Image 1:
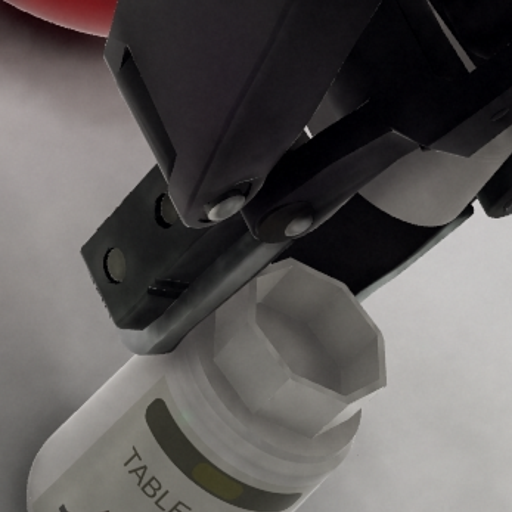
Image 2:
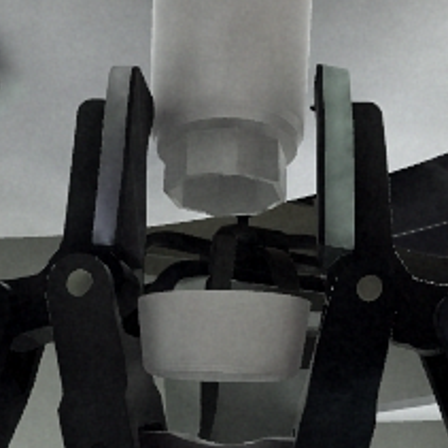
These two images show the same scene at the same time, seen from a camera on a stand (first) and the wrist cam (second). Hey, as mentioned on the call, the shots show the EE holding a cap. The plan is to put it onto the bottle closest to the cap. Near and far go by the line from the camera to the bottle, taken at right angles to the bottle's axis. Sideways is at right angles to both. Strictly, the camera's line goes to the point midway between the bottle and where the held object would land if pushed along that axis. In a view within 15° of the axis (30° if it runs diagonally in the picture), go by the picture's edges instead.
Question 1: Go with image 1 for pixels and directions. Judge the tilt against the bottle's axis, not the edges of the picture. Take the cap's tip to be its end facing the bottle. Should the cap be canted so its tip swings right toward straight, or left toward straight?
Right
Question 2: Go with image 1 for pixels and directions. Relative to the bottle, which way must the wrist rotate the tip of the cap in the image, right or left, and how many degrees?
Right, 4 degrees
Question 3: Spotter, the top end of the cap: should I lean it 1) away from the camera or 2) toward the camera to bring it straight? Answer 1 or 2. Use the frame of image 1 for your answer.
1
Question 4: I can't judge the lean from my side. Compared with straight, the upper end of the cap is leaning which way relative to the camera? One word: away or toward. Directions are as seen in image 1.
toward
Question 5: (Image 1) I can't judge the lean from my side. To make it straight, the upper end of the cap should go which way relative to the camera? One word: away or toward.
away
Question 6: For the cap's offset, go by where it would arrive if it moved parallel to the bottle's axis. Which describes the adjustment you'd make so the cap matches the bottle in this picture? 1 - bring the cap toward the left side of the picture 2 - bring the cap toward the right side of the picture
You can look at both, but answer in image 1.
2
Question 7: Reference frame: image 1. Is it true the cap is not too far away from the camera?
No
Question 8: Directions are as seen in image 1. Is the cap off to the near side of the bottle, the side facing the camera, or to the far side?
far
